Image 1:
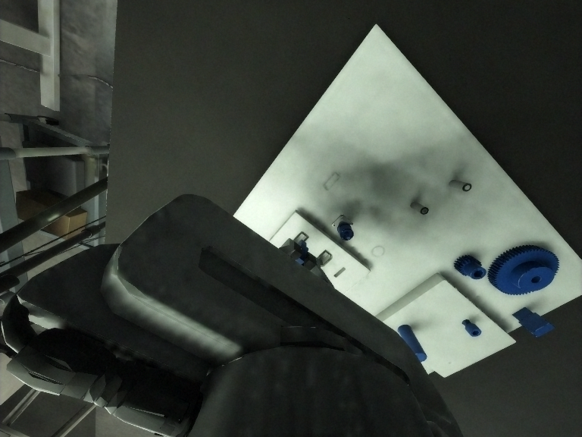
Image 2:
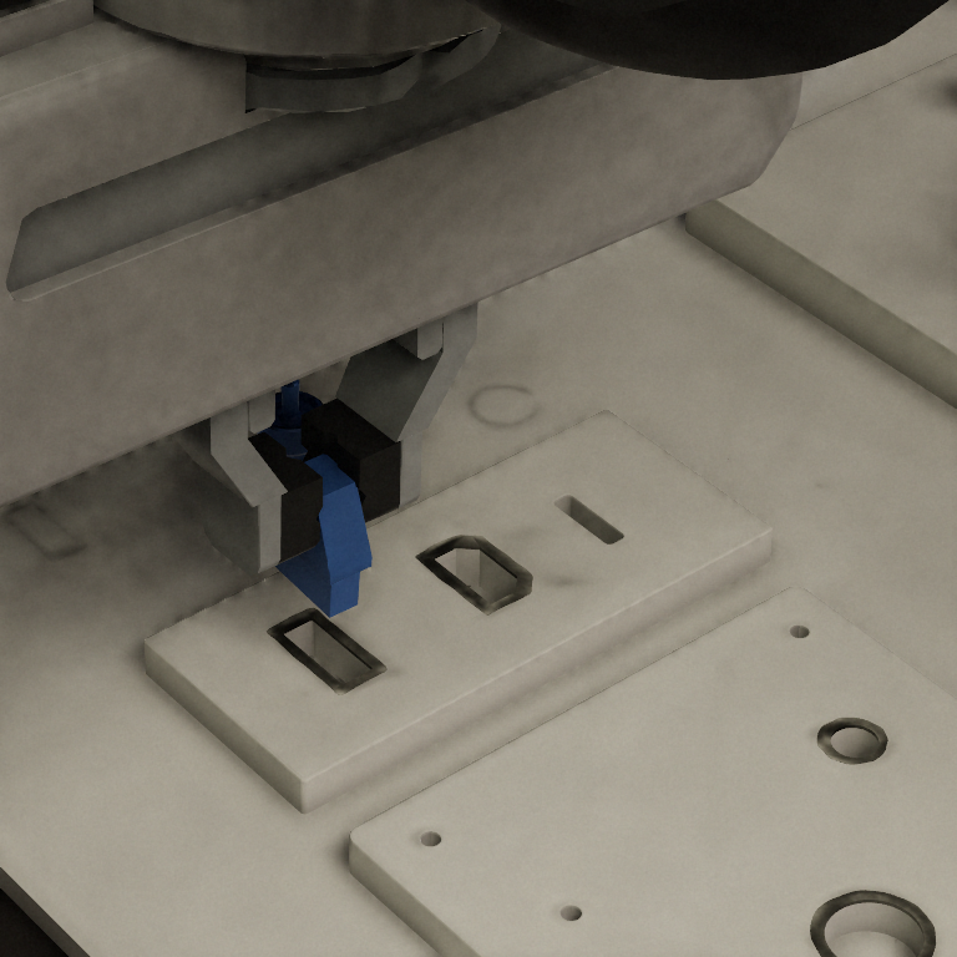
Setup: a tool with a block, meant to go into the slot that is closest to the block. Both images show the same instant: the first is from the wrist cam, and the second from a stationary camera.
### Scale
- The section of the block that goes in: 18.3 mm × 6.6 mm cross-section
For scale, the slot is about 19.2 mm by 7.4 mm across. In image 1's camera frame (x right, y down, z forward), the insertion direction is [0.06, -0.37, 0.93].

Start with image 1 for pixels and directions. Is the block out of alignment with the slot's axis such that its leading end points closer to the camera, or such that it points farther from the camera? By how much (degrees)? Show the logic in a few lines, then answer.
If it were straight, the block would be seen about 30° from end-on
It's seen about 34° from end-on
Its rear end leans 34 - 30 = 4° farther from the camera, so its leading end points closer to the camera
So: Closer, 4 degrees
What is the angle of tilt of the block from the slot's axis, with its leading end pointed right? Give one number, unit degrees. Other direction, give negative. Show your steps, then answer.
Leading end at (298, 246)
20 mm back along its center line: (297, 258)
If it were straight, that would be at (298, 257)
The difference has a component of 0.3 px left
At about 1.04 px/mm, that's 0.3 / 1.04 = 0.3 mm
Its rear end leans asin(0.3 / 20) = 1° that way, so its leading end points right
So: 1
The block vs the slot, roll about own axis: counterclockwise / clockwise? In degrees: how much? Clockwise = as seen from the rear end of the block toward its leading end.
Clockwise, 1 degree
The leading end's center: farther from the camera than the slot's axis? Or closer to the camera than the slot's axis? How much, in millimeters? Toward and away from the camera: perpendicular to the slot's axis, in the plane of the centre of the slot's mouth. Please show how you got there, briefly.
Image 1: leading end at (298, 246), slot at (298, 241)
Image 2: leading end at (314, 584), slot at (327, 650)
Let g be the gap along the axis, d the offset away from image 1's camera, and s the offset to the right in image 1
s ≈ -0.2 mm
In image 1 it looks 5.8 mm out along the axis: 0.48 g + 0.88 d = 5.8
In image 2 it looks 12.4 mm out along the axis: 0.75 g - 0.18 d + 0.63 s = 12.4
Solving: g = 16.2 mm, d = -2.2 mm
So: Closer, 2.2 mm
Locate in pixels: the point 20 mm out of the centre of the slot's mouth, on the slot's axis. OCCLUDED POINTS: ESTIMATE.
(298, 250)
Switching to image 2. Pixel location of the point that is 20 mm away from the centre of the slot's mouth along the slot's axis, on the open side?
(325, 568)
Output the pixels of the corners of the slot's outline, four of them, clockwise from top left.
(280, 632), (311, 616), (373, 668), (342, 685)
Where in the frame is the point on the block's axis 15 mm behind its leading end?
(318, 522)
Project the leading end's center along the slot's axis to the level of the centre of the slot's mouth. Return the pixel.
(315, 649)
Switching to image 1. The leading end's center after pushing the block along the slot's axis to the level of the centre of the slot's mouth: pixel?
(298, 239)
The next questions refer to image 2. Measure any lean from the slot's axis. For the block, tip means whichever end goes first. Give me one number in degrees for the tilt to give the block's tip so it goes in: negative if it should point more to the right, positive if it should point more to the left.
-3°
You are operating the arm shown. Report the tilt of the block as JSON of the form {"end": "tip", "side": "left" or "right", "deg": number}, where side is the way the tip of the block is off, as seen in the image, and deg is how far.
{"end": "tip", "side": "left", "deg": 3}
